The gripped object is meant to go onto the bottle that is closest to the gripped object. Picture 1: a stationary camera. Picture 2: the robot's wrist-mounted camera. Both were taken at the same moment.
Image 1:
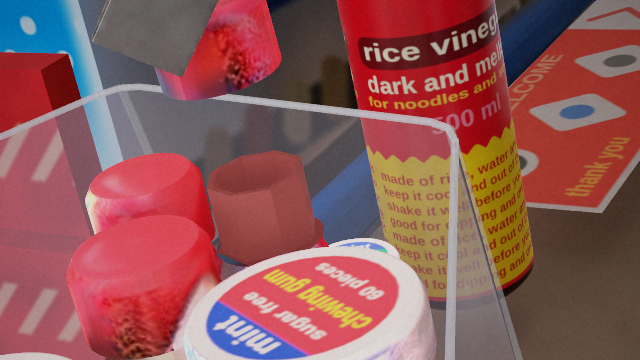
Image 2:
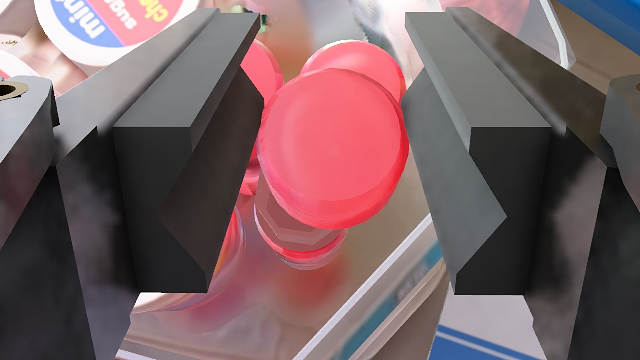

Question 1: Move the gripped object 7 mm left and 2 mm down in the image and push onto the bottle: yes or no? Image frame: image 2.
No. Tilt the gripped object's top 2.5° down in the image, pivoting on its lower end. Then make that move, and guide it straight on.
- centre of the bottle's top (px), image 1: (254, 172)
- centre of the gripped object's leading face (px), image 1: (221, 74)
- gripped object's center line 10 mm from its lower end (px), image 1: (210, 34)
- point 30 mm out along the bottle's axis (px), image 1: (225, 54)
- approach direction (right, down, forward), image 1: [0.20, 0.89, 0.41]
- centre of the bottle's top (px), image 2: (300, 192)
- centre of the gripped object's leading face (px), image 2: (332, 162)
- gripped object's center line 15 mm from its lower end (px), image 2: (332, 141)
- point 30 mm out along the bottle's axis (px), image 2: (296, 165)
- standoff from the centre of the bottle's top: 23 mm
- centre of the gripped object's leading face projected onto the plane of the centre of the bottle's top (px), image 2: (330, 183)
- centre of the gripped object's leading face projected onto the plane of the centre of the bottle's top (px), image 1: (243, 162)
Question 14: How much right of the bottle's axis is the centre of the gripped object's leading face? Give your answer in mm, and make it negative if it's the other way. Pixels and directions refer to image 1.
-2
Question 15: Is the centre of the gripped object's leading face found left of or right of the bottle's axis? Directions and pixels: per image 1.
left
